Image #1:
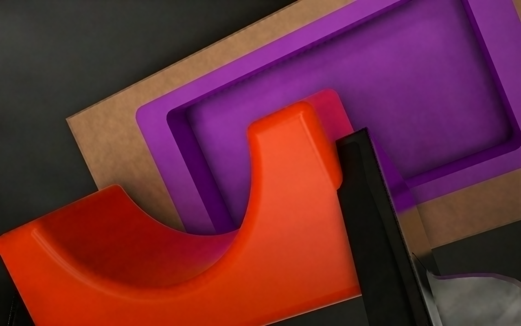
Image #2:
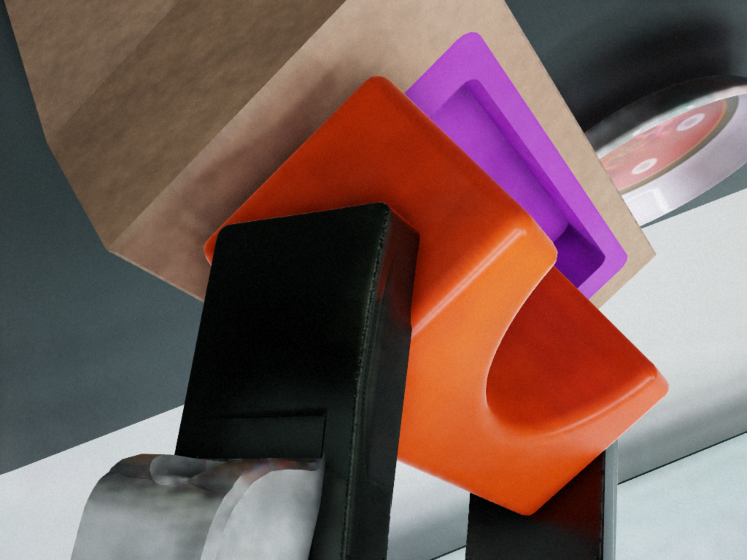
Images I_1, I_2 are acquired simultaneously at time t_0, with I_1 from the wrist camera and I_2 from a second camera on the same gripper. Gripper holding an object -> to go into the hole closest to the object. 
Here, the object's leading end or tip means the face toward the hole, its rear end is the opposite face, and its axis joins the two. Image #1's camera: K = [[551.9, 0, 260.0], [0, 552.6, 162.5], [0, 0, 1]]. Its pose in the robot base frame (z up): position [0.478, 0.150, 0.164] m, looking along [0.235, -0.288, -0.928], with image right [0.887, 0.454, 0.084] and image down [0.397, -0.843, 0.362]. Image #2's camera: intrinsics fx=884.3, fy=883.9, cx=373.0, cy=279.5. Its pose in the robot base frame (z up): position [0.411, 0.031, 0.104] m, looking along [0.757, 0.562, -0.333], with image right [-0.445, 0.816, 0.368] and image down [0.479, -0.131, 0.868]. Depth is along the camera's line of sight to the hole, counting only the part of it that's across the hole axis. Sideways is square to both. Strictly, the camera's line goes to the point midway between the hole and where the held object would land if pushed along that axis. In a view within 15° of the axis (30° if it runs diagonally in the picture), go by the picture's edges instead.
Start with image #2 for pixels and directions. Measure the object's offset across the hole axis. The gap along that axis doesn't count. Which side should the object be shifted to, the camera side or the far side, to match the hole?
The far side, 24.3 mm.
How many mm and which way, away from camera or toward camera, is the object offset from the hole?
24.3 mm toward the camera.
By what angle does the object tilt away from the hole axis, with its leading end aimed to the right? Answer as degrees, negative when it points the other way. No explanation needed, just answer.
1
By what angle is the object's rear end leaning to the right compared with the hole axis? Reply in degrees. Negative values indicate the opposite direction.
-1
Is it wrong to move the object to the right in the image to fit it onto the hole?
No
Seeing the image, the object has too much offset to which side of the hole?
The left
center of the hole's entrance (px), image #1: (330, 128)
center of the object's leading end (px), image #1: (228, 210)
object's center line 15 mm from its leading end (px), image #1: (202, 233)
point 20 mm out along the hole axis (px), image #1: (313, 142)
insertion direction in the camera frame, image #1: [0.26, -0.18, 0.95]
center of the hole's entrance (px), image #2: (477, 256)
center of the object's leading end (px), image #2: (404, 258)
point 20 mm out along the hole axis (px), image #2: (552, 334)
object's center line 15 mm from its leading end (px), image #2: (463, 327)
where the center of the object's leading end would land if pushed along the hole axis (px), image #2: (375, 225)
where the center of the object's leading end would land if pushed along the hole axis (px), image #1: (240, 201)
